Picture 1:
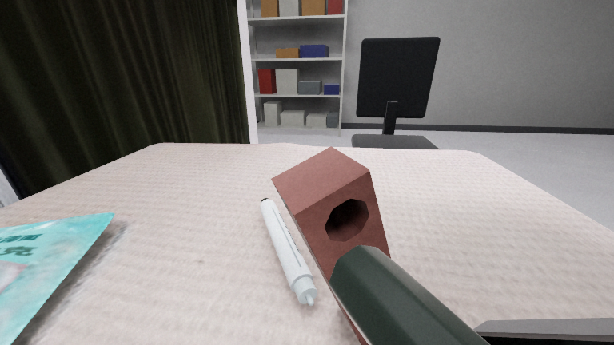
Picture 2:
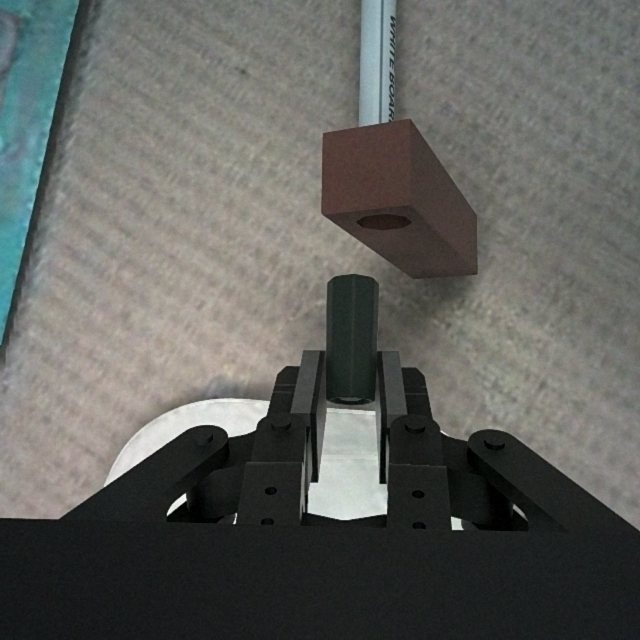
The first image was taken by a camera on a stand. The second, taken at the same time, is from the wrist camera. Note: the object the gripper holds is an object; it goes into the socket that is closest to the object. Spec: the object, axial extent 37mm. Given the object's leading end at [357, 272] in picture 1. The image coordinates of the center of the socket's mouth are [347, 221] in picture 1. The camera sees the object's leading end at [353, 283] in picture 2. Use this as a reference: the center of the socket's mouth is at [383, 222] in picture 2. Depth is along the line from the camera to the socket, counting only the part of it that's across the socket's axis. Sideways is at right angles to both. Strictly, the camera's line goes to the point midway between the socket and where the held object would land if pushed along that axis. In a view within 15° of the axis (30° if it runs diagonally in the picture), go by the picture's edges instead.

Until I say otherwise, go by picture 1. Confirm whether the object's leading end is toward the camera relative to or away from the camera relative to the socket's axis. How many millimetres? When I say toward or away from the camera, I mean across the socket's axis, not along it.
Toward, 5.5 mm
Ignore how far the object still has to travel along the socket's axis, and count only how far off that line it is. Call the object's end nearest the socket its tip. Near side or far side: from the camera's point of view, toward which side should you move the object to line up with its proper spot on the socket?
Far side
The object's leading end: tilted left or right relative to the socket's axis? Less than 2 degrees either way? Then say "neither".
Left
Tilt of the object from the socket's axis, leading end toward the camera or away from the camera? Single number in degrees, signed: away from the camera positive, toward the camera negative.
8
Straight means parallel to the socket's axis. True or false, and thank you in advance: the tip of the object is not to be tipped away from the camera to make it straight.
True
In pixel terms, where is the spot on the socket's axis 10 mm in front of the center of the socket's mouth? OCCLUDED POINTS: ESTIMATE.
[365, 239]
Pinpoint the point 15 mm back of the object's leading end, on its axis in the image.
[401, 321]
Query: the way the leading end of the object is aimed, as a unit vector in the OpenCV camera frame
[-0.37, -0.23, 0.90]
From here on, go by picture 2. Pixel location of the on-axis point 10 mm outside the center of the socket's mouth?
[383, 253]
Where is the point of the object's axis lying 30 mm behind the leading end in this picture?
[351, 378]
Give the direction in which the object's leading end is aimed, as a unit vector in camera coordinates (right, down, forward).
[0.03, -0.95, 0.30]
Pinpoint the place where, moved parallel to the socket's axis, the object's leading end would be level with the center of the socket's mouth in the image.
[353, 222]
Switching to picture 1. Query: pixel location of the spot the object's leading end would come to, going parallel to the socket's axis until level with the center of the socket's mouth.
[322, 227]
